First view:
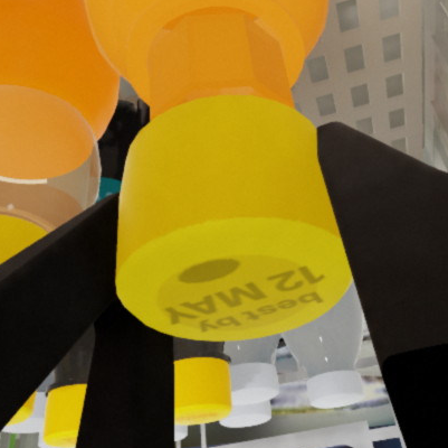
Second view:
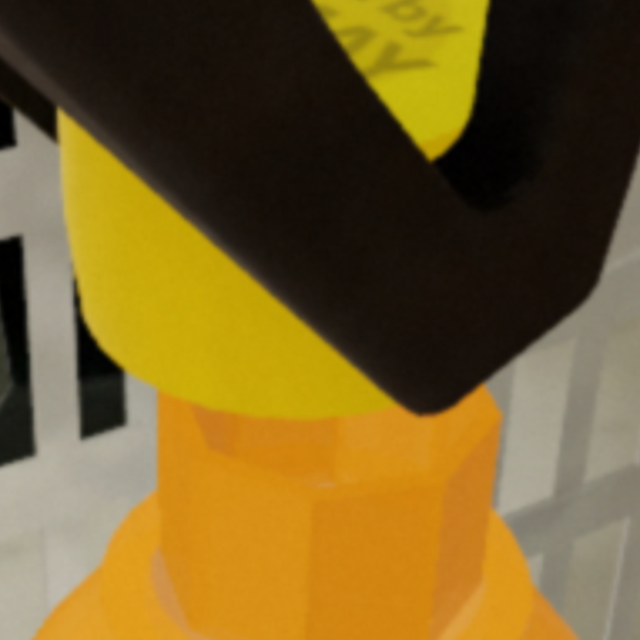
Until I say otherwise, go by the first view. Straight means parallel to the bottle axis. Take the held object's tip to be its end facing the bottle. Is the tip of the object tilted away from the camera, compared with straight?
Yes
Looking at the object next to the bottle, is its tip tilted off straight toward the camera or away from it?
Its tip is tilted off away from the camera.
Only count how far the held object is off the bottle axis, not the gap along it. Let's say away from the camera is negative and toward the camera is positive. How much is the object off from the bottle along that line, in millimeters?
+2.6 mm
